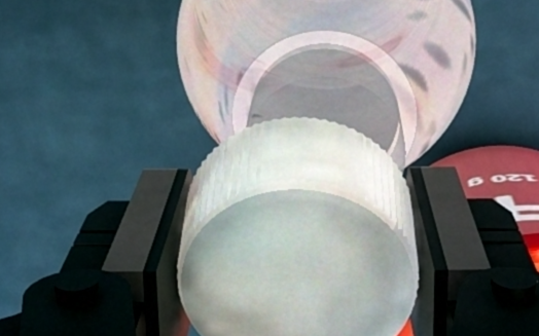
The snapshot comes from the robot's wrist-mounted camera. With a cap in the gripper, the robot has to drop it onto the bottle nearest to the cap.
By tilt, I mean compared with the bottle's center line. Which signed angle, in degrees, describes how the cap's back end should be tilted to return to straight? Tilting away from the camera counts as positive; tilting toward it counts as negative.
-11°

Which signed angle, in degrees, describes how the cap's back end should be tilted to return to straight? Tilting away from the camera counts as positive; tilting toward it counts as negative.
-11°

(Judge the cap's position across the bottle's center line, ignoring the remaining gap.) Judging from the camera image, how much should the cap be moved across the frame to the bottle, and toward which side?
3.4 mm toward the right

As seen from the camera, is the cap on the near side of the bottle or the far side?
far

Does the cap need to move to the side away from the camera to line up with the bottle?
No

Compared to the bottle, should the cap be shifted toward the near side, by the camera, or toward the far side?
Toward the near side, 2.8 mm.
